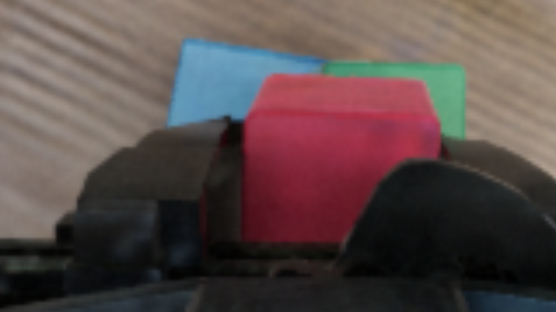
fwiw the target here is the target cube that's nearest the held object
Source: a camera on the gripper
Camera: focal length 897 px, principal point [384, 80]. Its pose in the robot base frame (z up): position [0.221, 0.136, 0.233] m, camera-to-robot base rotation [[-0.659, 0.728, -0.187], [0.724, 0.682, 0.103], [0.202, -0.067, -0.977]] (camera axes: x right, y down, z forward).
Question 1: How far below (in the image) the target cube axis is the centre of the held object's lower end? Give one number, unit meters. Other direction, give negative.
+0.0036
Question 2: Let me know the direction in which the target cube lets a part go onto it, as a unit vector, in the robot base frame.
[0.00, 0.00, -1.00]
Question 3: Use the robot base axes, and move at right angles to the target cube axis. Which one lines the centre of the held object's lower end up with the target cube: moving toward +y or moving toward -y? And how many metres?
0.0066 m +y
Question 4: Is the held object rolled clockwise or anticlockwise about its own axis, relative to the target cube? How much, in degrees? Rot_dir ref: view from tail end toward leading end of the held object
2° clockwise
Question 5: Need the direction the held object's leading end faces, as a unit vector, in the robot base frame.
[-0.29, -0.06, -0.95]
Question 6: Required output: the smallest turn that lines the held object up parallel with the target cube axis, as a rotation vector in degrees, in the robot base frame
[4, -17, 0]
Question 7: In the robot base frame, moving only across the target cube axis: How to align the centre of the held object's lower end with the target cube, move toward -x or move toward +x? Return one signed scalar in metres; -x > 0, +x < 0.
+0.0109
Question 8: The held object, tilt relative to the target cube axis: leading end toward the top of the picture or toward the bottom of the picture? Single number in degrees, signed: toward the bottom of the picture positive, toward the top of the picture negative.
-15
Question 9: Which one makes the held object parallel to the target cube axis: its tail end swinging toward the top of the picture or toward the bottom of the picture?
up
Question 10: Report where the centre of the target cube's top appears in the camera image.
[395, 136]
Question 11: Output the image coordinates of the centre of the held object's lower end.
[340, 155]
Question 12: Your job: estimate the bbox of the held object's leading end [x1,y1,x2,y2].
[256, 69, 426, 238]
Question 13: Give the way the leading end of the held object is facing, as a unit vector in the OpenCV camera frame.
[-0.05, -0.19, 0.98]
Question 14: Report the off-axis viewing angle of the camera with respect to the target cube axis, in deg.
12
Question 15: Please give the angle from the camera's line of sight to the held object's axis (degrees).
16
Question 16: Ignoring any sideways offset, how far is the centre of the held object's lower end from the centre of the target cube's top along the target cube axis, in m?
Hard to tell from nearly end-on: probably 0.0060 to 0.0250 m. A side view would help.
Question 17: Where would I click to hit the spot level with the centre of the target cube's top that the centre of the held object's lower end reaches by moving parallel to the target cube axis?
[333, 155]
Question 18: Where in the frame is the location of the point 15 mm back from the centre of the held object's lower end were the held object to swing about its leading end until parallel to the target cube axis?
[354, 156]
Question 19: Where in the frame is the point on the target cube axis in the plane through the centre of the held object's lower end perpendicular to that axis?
[405, 135]
